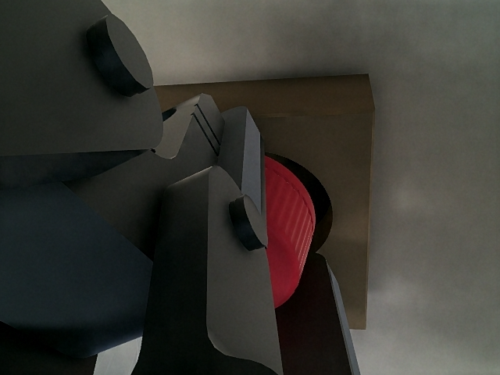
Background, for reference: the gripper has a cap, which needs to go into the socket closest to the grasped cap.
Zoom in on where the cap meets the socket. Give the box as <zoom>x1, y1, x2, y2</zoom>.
<zoom>70, 40, 370, 340</zoom>
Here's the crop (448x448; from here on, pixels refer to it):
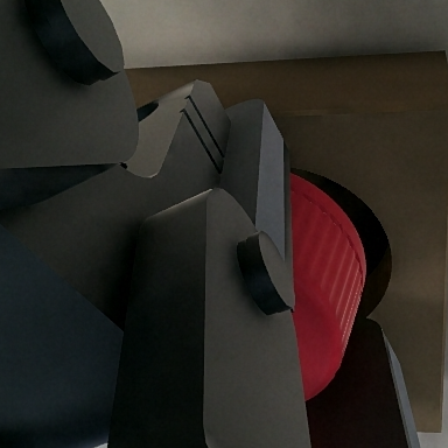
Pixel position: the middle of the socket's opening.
(277, 262)
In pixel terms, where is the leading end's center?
(258, 255)
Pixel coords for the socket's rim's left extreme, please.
(167, 240)
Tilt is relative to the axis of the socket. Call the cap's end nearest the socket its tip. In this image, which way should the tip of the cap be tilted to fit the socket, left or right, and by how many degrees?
Left, 8 degrees
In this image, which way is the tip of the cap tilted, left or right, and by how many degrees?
Right, 8 degrees
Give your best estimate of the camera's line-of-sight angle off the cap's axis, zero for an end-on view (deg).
42
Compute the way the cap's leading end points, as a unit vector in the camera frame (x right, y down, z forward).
[0.26, -0.57, 0.78]
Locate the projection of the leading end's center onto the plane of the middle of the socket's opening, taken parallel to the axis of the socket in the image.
(262, 235)
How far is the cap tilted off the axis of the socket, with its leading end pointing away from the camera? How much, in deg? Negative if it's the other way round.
-2
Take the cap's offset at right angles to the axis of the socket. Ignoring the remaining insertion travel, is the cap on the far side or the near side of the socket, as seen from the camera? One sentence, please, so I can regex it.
It is on the near side.
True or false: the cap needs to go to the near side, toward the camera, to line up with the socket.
False
